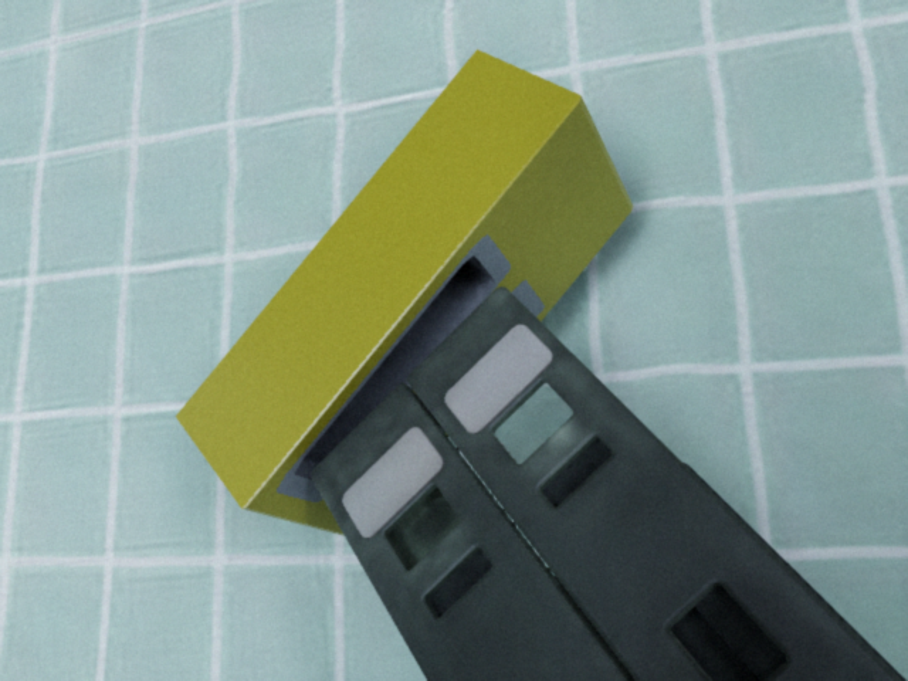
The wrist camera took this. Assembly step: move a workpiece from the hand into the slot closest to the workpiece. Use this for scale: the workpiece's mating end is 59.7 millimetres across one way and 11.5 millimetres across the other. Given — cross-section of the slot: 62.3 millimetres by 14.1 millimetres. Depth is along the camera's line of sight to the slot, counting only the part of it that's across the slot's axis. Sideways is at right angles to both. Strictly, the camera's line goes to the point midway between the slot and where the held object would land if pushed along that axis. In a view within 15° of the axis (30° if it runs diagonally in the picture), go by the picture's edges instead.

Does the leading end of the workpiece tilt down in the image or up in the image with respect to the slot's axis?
Up
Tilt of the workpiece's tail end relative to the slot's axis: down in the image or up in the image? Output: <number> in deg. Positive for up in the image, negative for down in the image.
-8
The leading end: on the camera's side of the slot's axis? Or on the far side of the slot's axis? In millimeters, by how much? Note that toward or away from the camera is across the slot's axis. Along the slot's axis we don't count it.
0 mm
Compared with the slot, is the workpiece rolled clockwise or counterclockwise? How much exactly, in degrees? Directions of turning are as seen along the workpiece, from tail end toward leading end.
Counterclockwise, 1°
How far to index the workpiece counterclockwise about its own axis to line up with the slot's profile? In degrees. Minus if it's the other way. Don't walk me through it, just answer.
-1
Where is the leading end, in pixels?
[414, 386]
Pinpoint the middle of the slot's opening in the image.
[398, 373]
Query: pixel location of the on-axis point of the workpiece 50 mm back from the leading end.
[549, 563]
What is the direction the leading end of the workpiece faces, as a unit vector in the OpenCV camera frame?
[-0.53, -0.61, 0.60]
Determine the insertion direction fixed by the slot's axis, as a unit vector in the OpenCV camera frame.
[-0.63, -0.52, 0.58]
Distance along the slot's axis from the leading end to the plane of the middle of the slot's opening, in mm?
6 mm
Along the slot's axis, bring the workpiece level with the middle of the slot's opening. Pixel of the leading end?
[399, 372]
